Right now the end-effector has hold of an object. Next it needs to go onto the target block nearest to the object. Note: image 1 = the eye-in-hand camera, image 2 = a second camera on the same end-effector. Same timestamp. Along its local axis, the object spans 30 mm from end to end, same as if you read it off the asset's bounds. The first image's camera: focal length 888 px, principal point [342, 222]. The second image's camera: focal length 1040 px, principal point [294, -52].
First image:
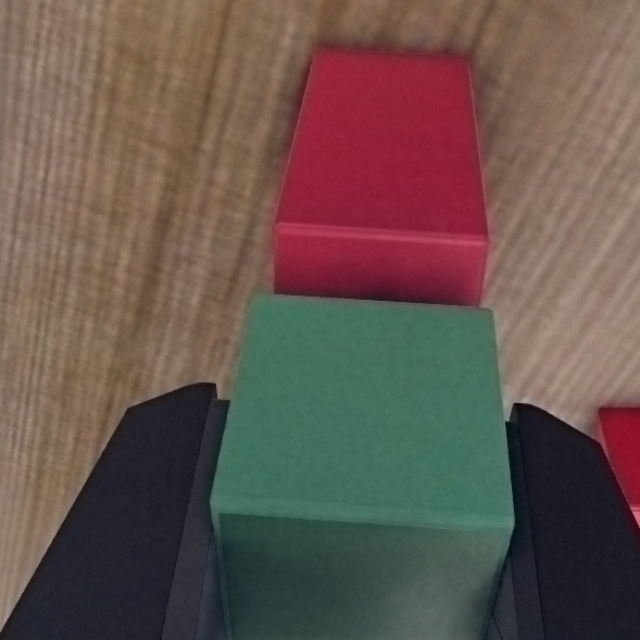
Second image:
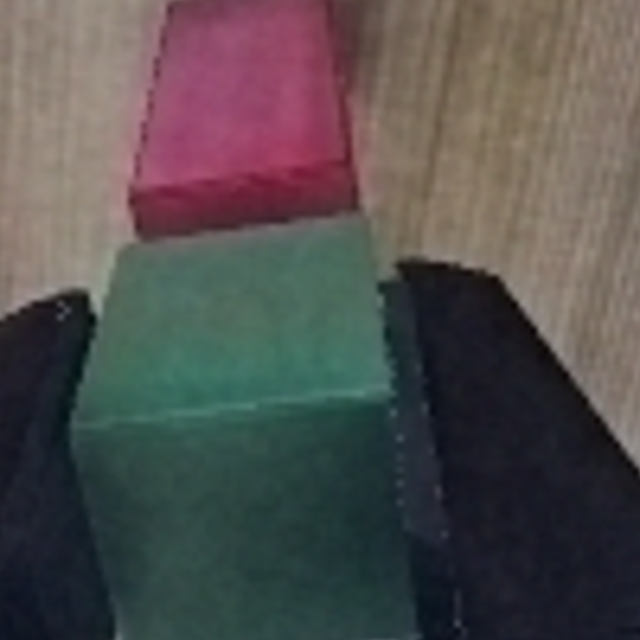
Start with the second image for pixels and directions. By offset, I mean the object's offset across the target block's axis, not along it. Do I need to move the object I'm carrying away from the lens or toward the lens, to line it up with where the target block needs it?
I need to move it away from the lens.
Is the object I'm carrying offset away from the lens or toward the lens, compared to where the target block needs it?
It's offset toward the lens.
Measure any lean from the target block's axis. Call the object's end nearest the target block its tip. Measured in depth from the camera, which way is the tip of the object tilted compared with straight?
Away from the camera
